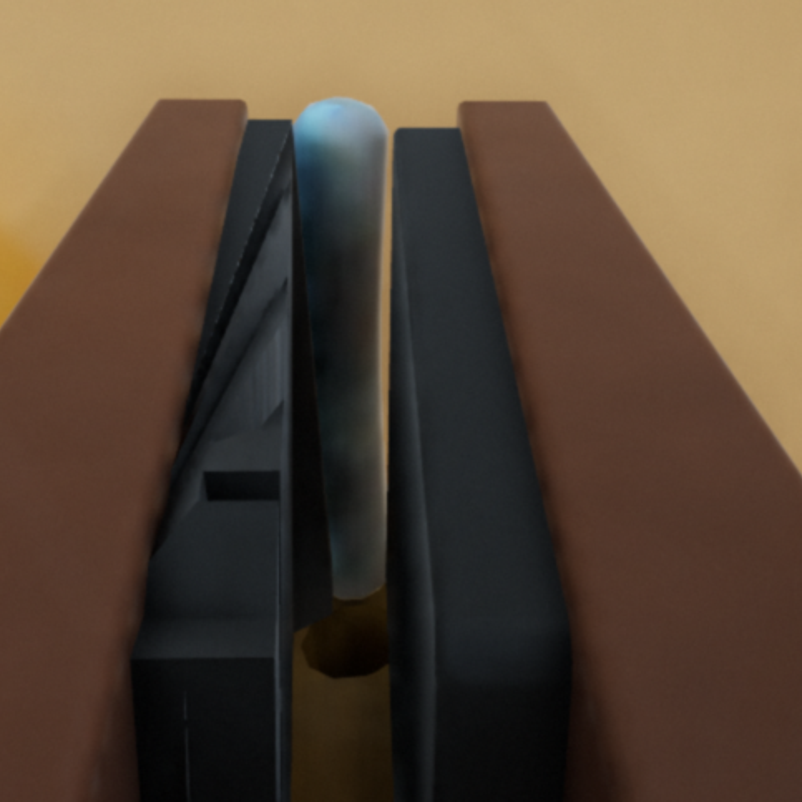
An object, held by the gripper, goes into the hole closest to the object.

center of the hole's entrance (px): (354, 640)
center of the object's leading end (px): (351, 584)
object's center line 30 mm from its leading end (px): (339, 108)
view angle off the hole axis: 47°
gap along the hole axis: 1.5 mm
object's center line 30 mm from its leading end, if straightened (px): (274, 107)
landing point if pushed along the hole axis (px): (355, 604)

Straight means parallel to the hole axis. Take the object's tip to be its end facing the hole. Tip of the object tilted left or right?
Left

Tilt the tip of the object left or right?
Right

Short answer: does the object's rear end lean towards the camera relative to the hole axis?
yes

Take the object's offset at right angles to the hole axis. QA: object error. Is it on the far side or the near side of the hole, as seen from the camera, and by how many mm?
Far side, 2.8 mm

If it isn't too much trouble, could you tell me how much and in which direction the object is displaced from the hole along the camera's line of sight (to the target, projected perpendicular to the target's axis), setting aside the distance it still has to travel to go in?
2.8 mm away from the camera
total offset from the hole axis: 2.9 mm
